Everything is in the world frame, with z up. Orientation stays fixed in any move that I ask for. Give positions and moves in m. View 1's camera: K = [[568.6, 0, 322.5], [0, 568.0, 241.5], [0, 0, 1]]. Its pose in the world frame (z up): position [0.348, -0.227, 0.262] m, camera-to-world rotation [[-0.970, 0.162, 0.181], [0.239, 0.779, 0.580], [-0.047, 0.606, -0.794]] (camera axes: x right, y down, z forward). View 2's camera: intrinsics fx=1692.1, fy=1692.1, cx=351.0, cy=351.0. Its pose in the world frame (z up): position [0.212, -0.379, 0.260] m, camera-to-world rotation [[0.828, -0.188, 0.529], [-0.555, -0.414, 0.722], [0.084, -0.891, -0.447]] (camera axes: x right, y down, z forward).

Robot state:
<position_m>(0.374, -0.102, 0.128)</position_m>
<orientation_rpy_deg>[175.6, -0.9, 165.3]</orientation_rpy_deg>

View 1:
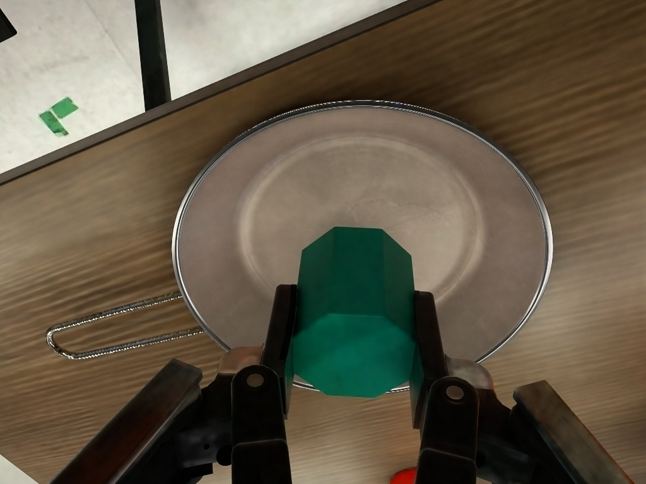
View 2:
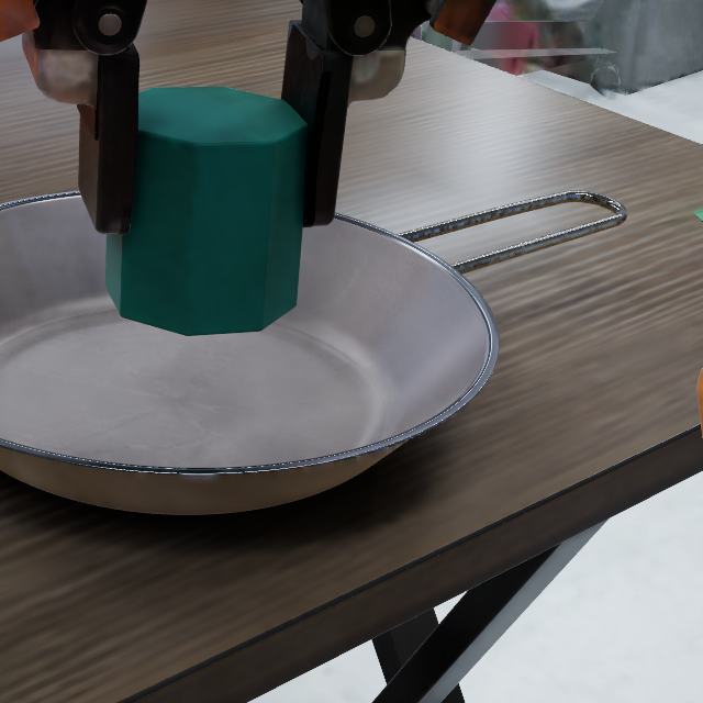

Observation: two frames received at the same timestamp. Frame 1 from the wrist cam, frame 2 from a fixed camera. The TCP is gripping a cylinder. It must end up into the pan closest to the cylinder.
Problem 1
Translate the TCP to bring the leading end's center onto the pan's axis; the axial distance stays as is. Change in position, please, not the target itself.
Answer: (0.001, 0.009, 0.000)
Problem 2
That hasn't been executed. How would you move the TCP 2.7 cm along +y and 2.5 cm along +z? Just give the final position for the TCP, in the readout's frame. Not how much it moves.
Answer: (0.374, -0.075, 0.153)
